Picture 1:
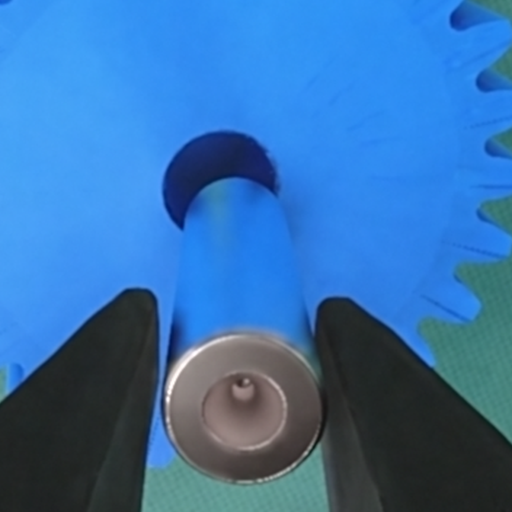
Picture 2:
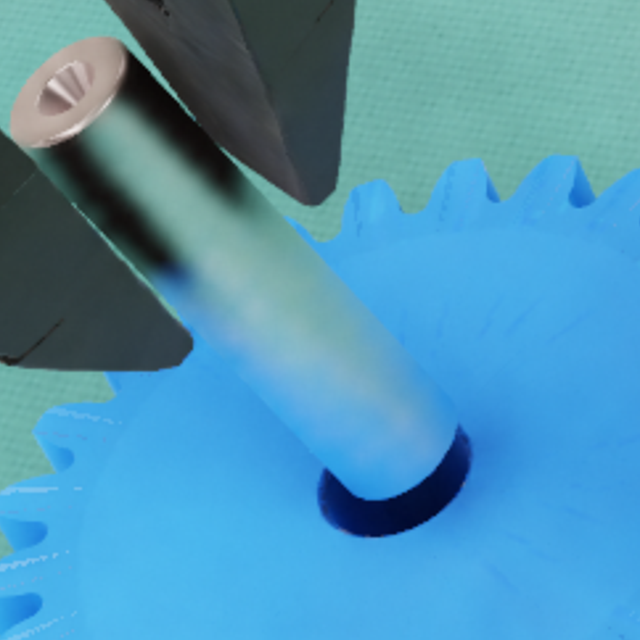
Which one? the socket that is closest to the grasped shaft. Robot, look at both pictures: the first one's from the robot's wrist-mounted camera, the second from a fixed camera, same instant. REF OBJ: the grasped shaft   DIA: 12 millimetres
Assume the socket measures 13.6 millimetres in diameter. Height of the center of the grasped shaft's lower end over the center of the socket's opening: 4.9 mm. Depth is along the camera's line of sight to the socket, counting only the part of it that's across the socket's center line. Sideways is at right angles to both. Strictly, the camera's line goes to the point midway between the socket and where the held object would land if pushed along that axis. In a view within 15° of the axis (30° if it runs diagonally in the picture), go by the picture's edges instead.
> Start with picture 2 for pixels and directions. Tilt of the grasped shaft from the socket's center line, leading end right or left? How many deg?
right, 13 degrees
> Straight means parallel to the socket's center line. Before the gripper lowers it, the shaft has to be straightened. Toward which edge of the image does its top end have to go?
Right
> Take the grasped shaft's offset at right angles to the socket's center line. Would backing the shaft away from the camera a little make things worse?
No
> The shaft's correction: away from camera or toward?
Away from the camera.
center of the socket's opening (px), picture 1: (221, 187)
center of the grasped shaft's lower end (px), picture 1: (235, 226)
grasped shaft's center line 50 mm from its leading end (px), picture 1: (244, 410)
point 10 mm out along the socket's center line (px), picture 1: (237, 219)
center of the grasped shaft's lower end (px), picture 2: (403, 447)
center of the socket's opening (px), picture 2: (394, 474)
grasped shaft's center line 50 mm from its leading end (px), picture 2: (65, 88)
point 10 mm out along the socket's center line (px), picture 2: (355, 399)
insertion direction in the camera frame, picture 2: [0.31, 0.71, 0.63]
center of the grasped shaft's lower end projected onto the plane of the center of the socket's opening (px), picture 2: (421, 483)
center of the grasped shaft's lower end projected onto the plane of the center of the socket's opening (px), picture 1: (227, 210)
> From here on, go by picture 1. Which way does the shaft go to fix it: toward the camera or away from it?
Toward the camera, 3 mm.
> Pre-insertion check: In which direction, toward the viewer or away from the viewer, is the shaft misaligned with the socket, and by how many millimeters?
Away from the viewer, 3 mm
